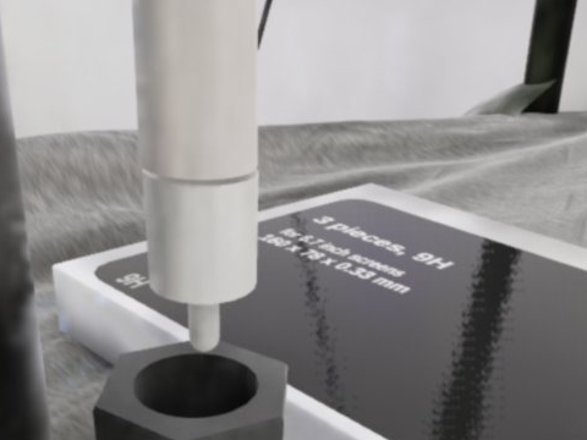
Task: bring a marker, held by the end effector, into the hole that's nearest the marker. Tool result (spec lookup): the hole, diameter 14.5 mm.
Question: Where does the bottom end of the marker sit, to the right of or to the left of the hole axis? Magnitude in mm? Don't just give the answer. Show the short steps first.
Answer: Leading end at (204, 349), hole at (196, 383)
Gap along the axis ≈ 3.0 mm
Pushed straight in, it lands at (204, 372)
Its miss has a component of 8.7 px right
Scale that way ≈ 8.55 px/mm
Offset = 8.7 / 8.55 = 1.0 mm
=> 1.0 mm right
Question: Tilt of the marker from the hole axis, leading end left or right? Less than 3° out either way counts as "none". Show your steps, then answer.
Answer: Leading end at (204, 349)
30 mm back along its center line: (198, 80)
If it were straight, that would be at (201, 80)
The difference has a component of 2.3 px left
At about 10.39 px/mm, that's 2.3 / 10.39 = 0.2 mm
Its top leans asin(0.2 / 30) = 0° that way
=> none
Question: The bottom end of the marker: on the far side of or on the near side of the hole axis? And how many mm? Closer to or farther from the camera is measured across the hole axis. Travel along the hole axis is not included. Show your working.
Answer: Leading end at (204, 349), hole at (196, 383)
Gap along the axis ≈ 3.0 mm
Pushed straight in, it lands at (204, 372)
Its miss has a component of 11.2 px to the far side
Scale that way ≈ 4.32 px/mm
Offset = 11.2 / 4.32 = 2.6 mm
=> 2.6 mm to the far side
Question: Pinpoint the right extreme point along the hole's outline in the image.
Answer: (258, 382)
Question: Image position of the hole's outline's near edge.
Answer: (196, 418)
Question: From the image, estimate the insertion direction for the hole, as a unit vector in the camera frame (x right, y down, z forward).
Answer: [-0.06, 0.86, 0.50]
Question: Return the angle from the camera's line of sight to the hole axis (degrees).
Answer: 59
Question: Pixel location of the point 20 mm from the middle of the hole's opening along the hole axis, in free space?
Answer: (193, 217)
